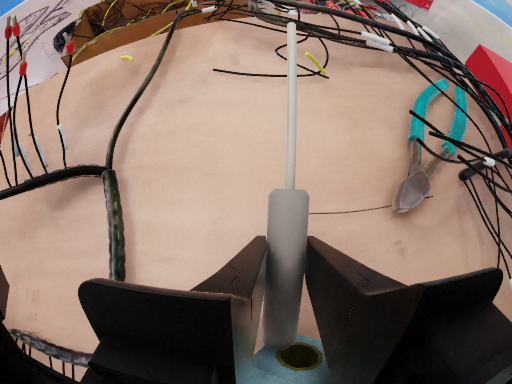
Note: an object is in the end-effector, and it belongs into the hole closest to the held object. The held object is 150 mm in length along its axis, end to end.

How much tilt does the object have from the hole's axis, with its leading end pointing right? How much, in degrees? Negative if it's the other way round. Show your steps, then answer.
Leading end at x=278, y=342
50 mm back along its center line: x=286, y=245
If it were straight, that would be at x=288, y=245
The difference has a component of 1.7 px left
At about 2.41 px/mm, that's 1.7 / 2.41 = 0.7 mm
Its rear end leans asin(0.7 / 50) = 1° that way, so its leading end points right
=> 1
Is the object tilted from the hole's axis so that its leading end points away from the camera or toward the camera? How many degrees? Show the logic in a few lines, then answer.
If it were straight, the object would be seen about 53° from end-on
It's seen about 52° from end-on
Its rear end leans 53 - 52 = 1° toward the camera, so its leading end points away from the camera
=> Away, 1°
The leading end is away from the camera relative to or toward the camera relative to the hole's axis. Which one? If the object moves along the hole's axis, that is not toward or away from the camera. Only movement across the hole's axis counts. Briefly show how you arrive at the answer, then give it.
Leading end at x=278, y=342, hole at x=299, y=355
Gap along the axis ≈ 0.4 mm
Pushed straight in, it lands at x=278, y=343
Its miss has a component of 10.1 px away from the camera
Scale that way ≈ 1.26 px/mm
Offset = 10.1 / 1.26 = 8.0 mm
=> Away
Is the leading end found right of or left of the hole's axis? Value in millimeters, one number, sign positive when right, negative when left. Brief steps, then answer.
Leading end at x=278, y=342, hole at x=299, y=355
Gap along the axis ≈ 0.4 mm
Pushed straight in, it lands at x=278, y=343
Its miss has a component of 22.5 px left
Scale that way ≈ 2.14 px/mm
Offset = 22.5 / 2.14 = 10.5 mm
=> -10.5
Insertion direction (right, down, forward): [-0.05, 1.00, 0.04]
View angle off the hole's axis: 50°
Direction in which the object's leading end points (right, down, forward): [-0.04, 1.00, 0.05]
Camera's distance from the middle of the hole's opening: 11.8 cm
